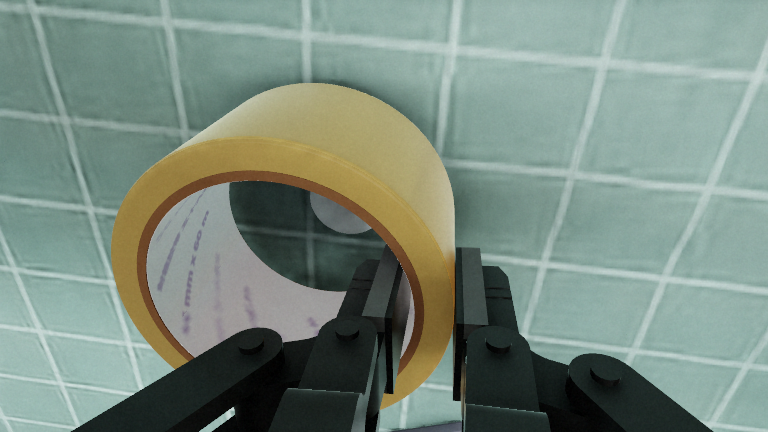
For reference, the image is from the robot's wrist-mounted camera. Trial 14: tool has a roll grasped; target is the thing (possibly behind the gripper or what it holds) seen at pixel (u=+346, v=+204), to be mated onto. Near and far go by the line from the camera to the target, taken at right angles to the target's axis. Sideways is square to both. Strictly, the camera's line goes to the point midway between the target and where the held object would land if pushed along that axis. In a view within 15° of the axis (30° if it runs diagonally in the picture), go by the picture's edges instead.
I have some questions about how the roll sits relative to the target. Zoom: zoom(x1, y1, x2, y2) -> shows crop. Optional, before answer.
zoom(200, 60, 560, 420)
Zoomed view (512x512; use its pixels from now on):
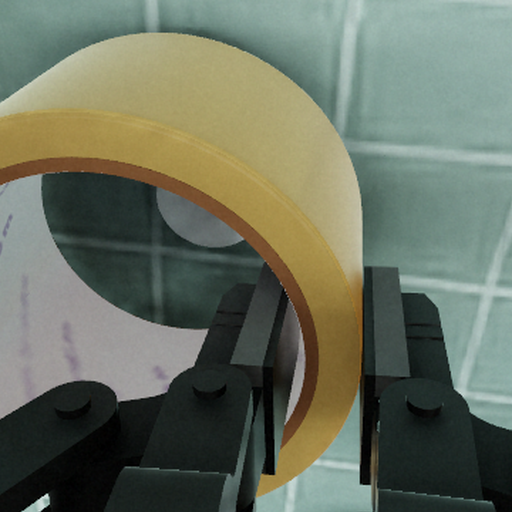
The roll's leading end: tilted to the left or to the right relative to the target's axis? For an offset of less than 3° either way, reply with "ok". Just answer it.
ok
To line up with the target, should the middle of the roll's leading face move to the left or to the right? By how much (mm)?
6.0 mm right
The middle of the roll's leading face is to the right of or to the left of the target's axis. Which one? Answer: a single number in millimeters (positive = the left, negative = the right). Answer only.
6.0
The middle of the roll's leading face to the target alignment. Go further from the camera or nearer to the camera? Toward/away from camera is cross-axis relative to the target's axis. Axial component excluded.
nearer
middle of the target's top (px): (208, 205)
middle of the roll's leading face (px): (178, 215)
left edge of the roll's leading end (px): (7, 140)
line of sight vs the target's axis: 30°
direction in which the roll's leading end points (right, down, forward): [0.13, -0.48, 0.87]
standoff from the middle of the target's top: 2.4 mm
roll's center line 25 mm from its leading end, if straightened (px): (153, 268)
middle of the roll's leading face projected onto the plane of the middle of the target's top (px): (180, 211)
